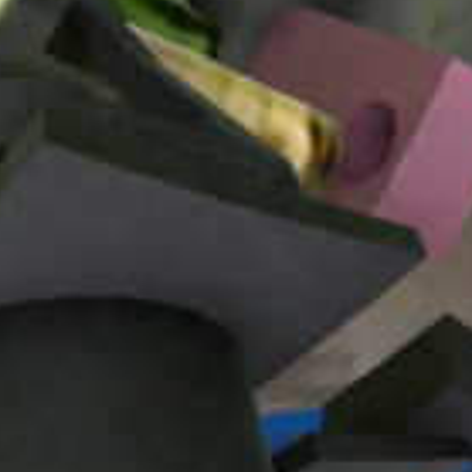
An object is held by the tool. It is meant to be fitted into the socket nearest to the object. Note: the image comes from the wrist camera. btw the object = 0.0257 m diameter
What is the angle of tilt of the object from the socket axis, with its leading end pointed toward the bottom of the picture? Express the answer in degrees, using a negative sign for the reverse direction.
-1

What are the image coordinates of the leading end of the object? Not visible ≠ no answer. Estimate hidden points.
[318, 161]

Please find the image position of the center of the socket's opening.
[364, 142]

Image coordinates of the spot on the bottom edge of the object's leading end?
[300, 199]

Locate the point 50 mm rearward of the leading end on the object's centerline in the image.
[164, 93]

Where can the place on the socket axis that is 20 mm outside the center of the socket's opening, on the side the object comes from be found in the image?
[312, 118]

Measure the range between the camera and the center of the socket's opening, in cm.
24.5 cm

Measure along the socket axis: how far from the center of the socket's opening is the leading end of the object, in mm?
15 mm

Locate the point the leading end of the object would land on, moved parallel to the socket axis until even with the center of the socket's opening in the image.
[358, 179]

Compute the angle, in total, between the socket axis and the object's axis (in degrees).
2 deg
